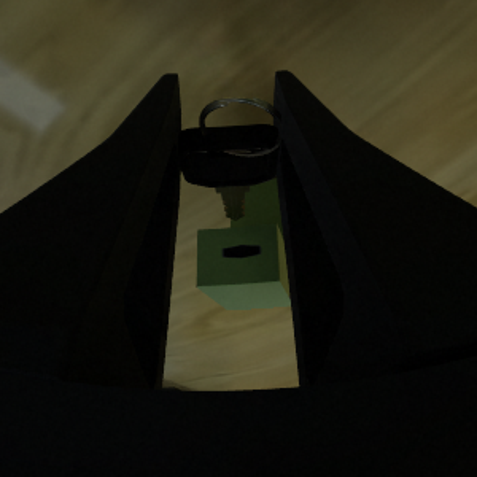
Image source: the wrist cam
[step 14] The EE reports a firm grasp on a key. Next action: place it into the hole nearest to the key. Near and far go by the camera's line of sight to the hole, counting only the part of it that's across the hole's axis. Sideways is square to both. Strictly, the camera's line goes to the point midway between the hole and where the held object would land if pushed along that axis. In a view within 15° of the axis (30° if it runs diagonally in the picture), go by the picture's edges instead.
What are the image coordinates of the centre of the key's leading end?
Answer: (235, 218)

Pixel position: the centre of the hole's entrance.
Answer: (241, 251)

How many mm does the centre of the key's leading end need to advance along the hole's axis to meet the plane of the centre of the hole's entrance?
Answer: 3 mm

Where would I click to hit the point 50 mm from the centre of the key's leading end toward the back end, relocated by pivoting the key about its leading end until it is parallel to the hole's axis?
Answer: (189, 137)

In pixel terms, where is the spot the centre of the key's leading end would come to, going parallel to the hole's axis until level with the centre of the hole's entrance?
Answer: (237, 221)

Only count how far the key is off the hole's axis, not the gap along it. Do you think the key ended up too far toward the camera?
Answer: No
